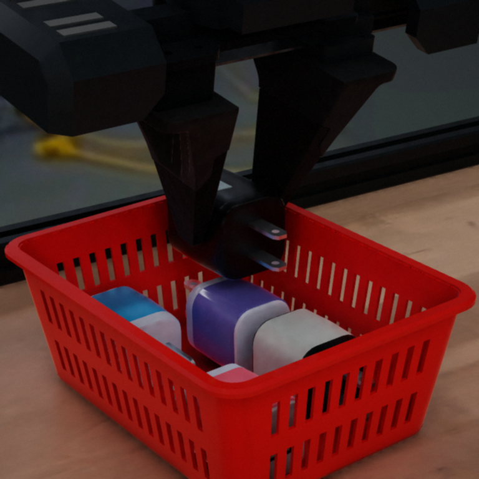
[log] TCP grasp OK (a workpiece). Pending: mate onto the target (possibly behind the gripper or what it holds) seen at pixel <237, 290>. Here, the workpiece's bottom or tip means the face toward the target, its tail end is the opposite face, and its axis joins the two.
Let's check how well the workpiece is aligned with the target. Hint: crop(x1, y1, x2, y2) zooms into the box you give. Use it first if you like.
crop(150, 180, 340, 370)
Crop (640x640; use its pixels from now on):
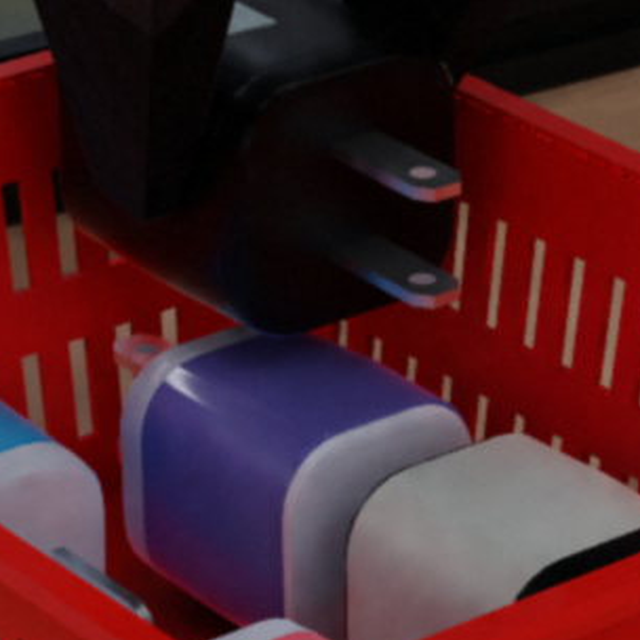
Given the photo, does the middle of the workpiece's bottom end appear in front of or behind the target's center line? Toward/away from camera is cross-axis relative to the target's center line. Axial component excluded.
Behind
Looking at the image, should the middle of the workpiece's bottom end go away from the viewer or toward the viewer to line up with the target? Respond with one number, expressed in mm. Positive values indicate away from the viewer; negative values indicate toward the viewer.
-20
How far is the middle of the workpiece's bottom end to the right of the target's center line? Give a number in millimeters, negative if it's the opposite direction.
-4
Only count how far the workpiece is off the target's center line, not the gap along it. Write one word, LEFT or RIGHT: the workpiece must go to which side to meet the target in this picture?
RIGHT
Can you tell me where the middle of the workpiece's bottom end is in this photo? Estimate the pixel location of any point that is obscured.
(254, 271)
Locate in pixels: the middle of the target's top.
(293, 370)
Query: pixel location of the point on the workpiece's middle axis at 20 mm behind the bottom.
(253, 112)
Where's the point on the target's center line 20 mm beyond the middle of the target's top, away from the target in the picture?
(290, 207)
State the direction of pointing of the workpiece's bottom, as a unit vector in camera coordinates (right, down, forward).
[0.00, 0.91, 0.41]
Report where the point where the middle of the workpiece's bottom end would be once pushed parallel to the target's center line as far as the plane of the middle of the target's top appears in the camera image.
(255, 295)
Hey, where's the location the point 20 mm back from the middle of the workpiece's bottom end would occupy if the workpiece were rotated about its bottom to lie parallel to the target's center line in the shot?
(251, 111)
